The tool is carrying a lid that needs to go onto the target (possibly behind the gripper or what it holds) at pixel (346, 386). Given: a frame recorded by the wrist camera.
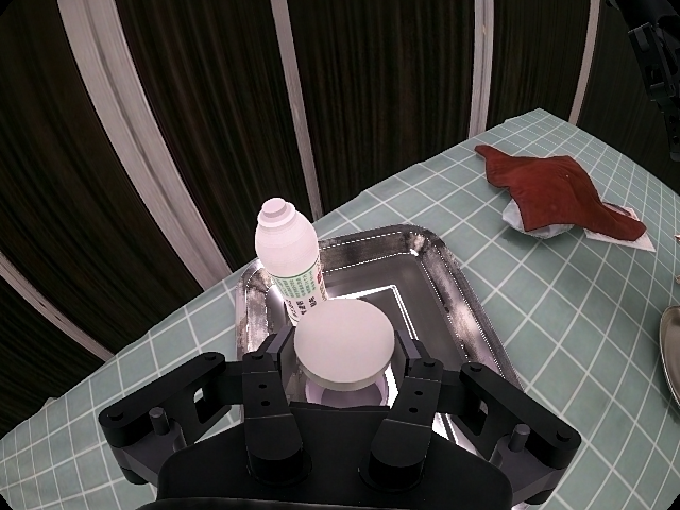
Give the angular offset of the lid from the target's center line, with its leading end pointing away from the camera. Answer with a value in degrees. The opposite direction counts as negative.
-6

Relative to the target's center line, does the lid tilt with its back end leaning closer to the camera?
No

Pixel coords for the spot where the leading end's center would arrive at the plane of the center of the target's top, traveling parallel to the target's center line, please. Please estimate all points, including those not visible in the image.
(345, 353)

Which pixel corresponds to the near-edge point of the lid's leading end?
(357, 389)

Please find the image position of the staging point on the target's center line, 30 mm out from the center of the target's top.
(340, 370)

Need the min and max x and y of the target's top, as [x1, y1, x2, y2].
[305, 349, 388, 426]

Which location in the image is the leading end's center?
(344, 347)

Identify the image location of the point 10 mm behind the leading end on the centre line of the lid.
(344, 337)

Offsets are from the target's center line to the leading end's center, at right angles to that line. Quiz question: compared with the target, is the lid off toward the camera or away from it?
Away from it

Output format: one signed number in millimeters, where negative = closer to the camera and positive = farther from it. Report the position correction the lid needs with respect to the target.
-19.9

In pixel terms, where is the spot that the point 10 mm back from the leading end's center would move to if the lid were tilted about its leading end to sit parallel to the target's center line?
(342, 339)

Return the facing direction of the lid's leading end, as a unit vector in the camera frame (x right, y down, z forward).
[0.00, 0.75, 0.66]

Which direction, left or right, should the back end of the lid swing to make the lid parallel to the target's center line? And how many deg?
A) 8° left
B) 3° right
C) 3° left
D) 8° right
A

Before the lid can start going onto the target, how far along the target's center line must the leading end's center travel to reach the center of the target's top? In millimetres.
9.4 mm

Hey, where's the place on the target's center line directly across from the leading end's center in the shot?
(344, 382)
